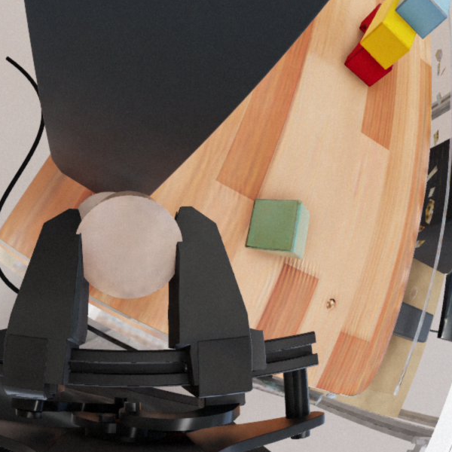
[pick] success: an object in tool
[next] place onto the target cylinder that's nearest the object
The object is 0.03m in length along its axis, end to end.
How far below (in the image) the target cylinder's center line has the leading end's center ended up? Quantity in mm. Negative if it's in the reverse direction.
3
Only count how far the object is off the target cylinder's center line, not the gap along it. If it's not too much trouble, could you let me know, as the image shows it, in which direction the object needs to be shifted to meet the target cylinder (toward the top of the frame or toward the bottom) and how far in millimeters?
Toward the top of the frame, 3 mm
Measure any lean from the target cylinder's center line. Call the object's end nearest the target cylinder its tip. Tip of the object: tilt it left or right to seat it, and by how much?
Left by 8°
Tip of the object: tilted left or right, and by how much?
Right by 8°
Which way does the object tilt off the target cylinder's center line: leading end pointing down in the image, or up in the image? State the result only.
Up
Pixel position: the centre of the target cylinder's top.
(109, 228)
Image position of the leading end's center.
(128, 232)
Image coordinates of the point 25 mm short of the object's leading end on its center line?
(128, 245)
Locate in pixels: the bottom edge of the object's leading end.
(128, 271)
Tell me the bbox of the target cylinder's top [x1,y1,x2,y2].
[70, 191, 147, 266]
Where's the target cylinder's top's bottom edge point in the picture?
(109, 266)
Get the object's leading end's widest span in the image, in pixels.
84 px
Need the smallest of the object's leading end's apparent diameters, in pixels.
80 px
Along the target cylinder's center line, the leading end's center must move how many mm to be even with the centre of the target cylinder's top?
Can't tell exactly when looking along the axis: roughly 6 to 22 mm. A side view would settle it.
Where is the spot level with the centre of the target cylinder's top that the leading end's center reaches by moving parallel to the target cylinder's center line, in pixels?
(122, 235)
